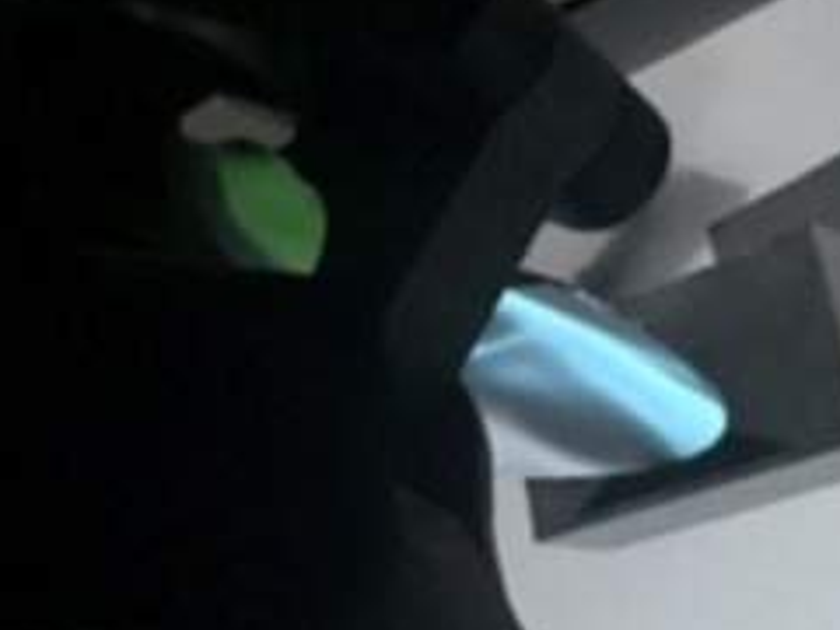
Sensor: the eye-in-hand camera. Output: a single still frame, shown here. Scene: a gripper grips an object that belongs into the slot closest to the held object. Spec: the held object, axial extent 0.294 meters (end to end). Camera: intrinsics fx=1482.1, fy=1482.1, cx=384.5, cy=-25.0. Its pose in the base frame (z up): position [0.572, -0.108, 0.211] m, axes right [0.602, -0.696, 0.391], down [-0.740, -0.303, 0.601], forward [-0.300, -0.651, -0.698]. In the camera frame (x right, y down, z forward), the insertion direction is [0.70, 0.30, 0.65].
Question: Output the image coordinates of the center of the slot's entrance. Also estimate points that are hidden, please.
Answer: (676, 464)
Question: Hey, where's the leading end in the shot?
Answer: (664, 460)
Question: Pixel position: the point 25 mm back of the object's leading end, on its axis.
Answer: (621, 436)
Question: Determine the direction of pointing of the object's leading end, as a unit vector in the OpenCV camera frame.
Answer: [0.54, 0.46, 0.71]
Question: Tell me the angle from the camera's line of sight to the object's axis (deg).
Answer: 26
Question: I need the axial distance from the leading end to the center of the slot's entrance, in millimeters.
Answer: 2.4
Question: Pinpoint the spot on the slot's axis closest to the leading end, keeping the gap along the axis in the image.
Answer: (670, 463)
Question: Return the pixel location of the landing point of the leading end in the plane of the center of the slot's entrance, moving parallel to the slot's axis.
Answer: (670, 461)
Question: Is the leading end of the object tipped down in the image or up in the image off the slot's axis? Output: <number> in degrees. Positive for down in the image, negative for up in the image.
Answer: +9
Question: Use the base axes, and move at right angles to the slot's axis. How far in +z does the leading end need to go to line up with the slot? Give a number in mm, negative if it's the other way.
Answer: +1.6
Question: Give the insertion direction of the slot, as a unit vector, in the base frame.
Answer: [0.00, -1.00, 0.00]
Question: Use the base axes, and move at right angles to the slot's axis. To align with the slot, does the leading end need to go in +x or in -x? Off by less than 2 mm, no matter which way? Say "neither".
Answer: neither
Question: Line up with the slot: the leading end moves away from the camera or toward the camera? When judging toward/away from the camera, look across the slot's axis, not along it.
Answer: toward
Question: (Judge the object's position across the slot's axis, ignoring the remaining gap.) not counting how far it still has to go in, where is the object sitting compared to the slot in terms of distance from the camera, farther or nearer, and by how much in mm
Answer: farther, 1.8 mm
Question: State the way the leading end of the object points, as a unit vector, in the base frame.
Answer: [-0.23, -0.97, -0.01]
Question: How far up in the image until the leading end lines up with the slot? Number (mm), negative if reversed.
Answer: -0.4
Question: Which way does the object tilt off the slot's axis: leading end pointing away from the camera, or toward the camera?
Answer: away
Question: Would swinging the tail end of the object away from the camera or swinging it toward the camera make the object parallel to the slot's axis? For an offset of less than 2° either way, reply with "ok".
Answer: away
